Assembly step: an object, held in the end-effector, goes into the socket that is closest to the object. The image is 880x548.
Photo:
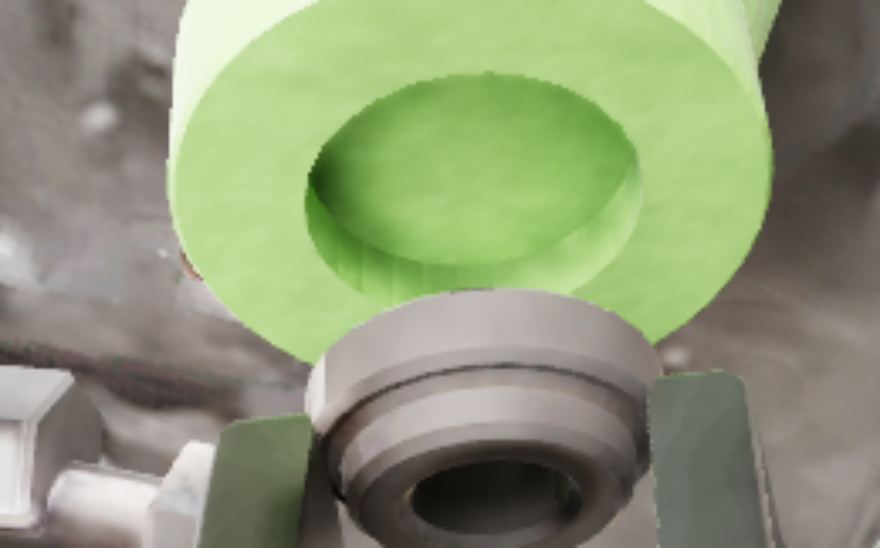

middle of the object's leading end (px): (484, 383)
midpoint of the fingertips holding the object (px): (499, 517)
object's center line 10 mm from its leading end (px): (490, 507)
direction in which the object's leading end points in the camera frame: [-0.07, -0.86, 0.50]
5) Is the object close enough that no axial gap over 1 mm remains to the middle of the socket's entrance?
no
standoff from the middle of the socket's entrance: 17.4 mm
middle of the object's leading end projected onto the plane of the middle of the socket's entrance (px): (473, 209)
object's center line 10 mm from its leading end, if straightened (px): (491, 496)
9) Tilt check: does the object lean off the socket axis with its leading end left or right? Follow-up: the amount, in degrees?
1 degree right
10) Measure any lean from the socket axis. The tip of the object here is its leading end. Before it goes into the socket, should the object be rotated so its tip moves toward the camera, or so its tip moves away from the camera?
It should be rotated so its tip moves away from the camera.
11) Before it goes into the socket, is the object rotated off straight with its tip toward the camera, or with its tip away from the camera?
It's rotated with its tip toward the camera.
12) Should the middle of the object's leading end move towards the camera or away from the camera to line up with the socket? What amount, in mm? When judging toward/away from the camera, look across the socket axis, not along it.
0.5 mm towards
